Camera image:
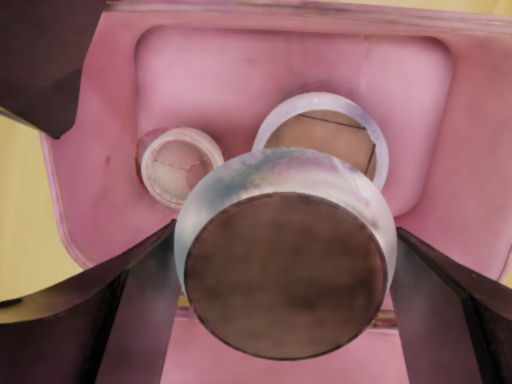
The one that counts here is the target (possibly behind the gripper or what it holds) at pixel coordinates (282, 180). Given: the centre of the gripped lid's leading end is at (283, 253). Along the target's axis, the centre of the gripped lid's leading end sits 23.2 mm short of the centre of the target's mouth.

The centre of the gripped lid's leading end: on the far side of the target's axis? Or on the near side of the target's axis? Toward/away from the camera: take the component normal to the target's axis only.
Far side
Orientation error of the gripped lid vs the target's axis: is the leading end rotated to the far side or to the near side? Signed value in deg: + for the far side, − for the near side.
-1
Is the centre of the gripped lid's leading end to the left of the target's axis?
No
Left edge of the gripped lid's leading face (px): (173, 251)
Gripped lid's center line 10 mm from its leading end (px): (283, 270)
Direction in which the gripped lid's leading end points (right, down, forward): [0.05, -0.39, 0.92]
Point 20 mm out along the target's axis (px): (282, 201)
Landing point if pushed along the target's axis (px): (283, 222)
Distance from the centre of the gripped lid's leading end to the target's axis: 18.2 mm
